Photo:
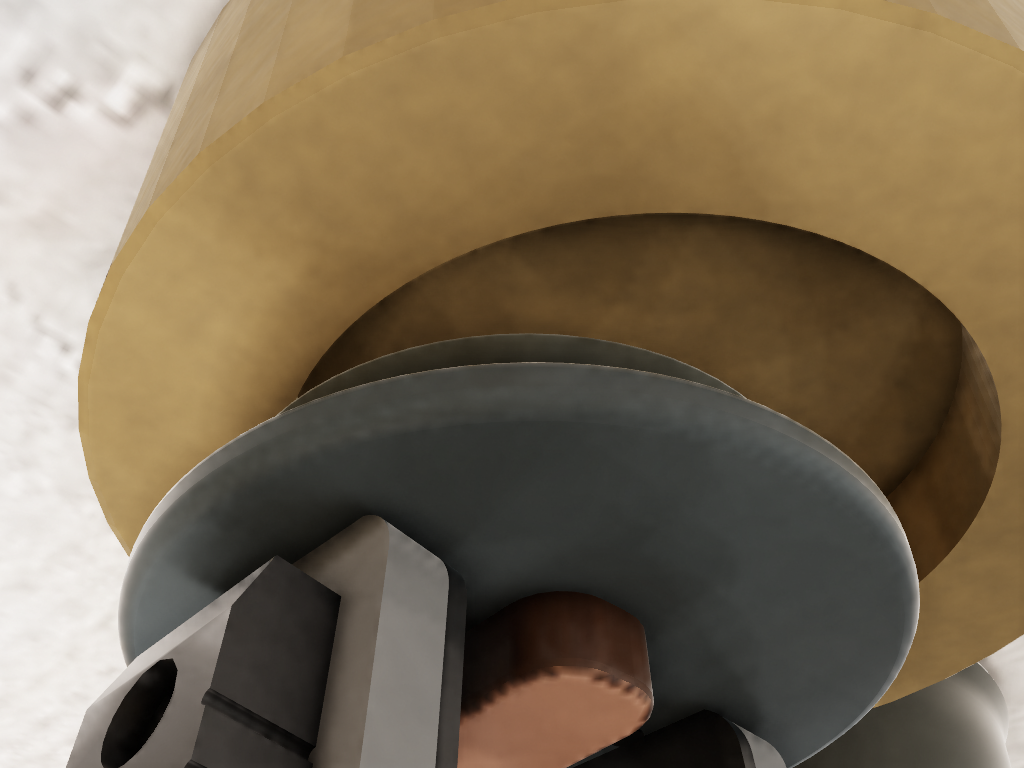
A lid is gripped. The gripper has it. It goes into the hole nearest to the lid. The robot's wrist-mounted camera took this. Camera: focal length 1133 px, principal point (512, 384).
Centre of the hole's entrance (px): (635, 500)
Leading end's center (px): (516, 541)
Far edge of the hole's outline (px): (636, 684)
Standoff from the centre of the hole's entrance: 0.0085 m
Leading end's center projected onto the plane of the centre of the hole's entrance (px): (515, 466)
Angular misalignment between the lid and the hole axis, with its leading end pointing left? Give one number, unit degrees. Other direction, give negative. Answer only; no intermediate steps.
1
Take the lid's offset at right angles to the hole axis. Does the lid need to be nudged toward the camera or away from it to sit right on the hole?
Away from it
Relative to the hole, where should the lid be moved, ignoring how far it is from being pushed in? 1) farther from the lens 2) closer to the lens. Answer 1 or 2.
1
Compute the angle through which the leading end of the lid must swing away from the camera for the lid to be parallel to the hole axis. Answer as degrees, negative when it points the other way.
1
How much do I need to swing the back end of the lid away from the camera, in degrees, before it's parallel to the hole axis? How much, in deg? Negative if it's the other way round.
-1
